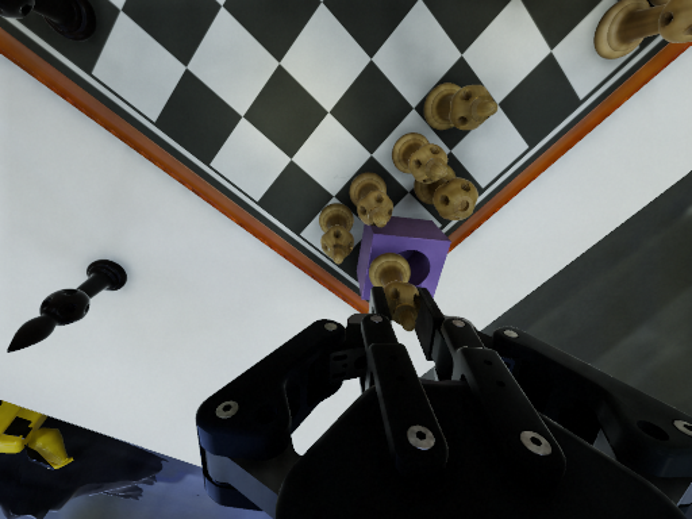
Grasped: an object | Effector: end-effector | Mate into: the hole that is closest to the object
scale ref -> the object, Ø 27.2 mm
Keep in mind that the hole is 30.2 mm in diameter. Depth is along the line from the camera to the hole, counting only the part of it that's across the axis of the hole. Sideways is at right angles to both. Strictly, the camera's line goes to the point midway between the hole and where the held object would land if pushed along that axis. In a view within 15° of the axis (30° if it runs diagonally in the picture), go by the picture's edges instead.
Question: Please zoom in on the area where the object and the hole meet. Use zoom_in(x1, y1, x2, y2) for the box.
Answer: zoom_in(280, 220, 450, 390)
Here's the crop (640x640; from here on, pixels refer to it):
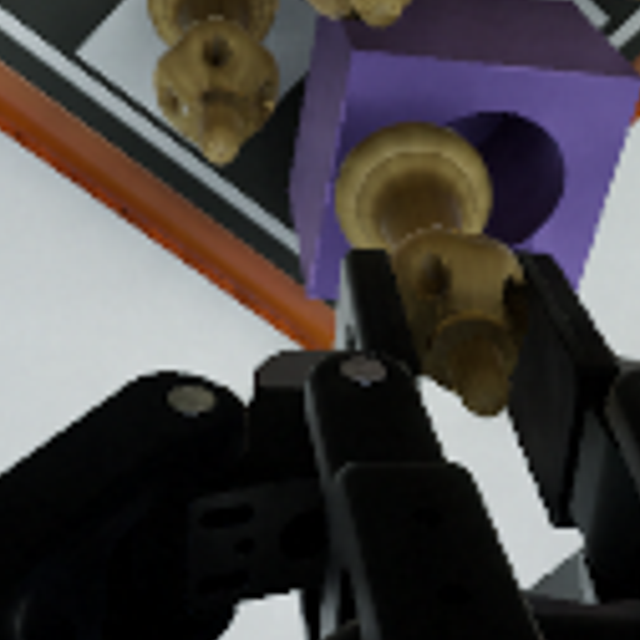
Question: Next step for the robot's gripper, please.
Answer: Tilt the object's tail end 8° further from the camera, pivoting on its leading end. Shift the object 12.5 mm to the right and 8.4 mm further from the camera. Then slide it straight in.
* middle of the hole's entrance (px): [484, 185]
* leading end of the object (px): [410, 190]
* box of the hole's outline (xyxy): [402, 111, 565, 255]
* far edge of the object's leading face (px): [437, 253]
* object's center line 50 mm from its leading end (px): [461, 329]
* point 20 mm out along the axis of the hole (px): [512, 244]
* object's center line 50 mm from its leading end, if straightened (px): [475, 370]
